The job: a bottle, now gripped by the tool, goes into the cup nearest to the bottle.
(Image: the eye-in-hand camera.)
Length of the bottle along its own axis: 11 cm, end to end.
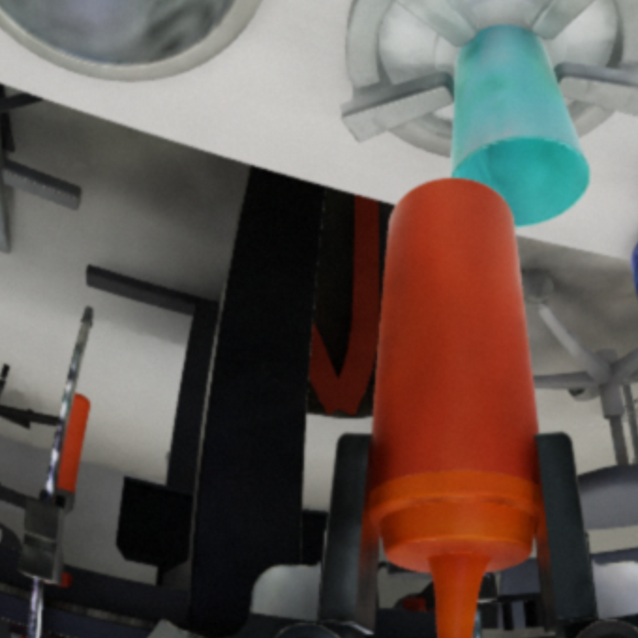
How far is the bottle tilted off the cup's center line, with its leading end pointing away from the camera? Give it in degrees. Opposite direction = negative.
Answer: 14.4
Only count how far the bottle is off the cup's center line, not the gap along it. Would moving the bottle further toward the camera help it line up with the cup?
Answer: No
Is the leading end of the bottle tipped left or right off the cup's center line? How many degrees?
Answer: left, 1.2 deg
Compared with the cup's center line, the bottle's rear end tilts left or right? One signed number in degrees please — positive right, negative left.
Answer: 1.2
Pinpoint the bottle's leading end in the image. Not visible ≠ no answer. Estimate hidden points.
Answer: (451, 226)
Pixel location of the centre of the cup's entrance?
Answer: (520, 185)
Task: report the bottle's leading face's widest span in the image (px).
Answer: 124 px
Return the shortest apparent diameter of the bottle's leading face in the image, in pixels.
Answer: 95 px
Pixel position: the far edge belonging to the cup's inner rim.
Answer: (521, 225)
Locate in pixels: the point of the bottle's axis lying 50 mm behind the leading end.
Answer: (459, 369)
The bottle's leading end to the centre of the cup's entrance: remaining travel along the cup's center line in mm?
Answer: 30.4 mm
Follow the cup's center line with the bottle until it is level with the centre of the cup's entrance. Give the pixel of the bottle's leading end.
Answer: (447, 147)
